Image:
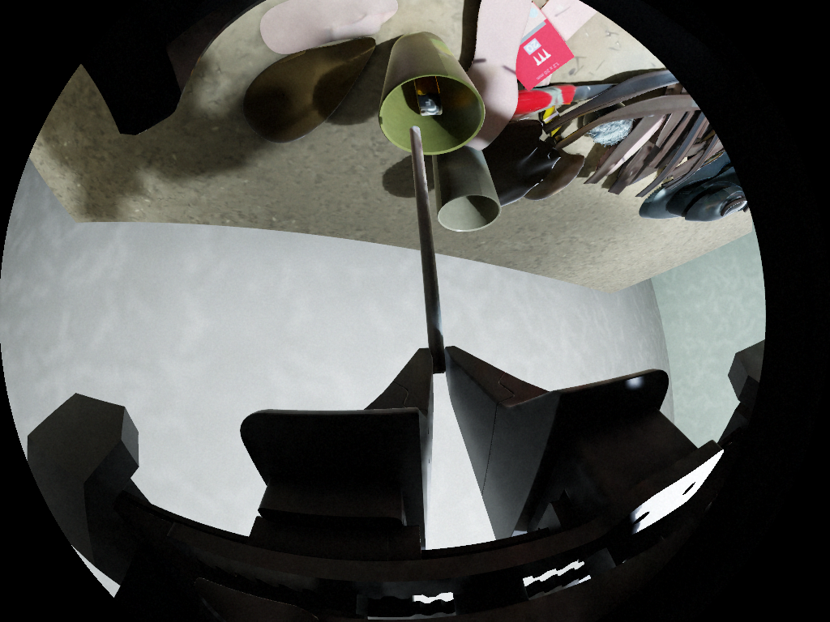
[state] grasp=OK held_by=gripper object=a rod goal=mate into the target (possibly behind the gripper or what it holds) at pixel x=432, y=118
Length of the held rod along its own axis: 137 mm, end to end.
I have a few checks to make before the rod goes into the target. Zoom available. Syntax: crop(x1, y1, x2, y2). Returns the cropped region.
crop(290, 0, 520, 230)
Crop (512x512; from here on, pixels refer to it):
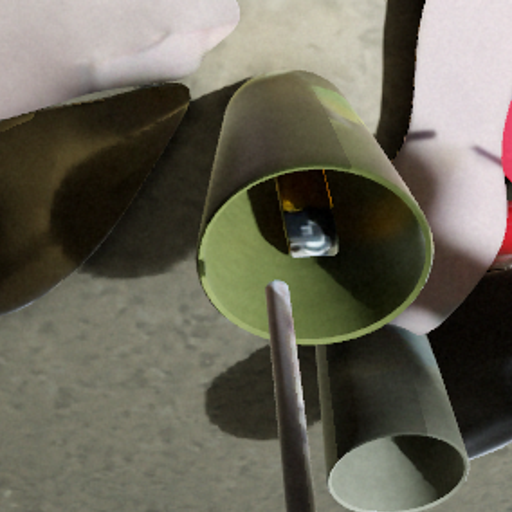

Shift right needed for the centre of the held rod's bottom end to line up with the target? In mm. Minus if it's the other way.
12.3

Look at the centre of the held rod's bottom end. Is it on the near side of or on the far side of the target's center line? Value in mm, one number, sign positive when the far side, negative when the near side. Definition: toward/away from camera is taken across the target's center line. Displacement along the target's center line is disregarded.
-13.9

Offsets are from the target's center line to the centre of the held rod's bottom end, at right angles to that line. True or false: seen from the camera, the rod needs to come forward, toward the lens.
False
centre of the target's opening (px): (316, 263)
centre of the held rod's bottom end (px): (276, 287)
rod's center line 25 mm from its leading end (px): (283, 347)
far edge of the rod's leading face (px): (278, 295)
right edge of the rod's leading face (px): (288, 285)
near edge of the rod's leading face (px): (274, 278)
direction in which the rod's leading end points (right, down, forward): [-0.07, -0.96, 0.27]
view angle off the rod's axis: 38°
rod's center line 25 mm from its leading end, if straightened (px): (282, 346)
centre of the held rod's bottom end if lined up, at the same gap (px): (326, 318)
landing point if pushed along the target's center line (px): (270, 233)
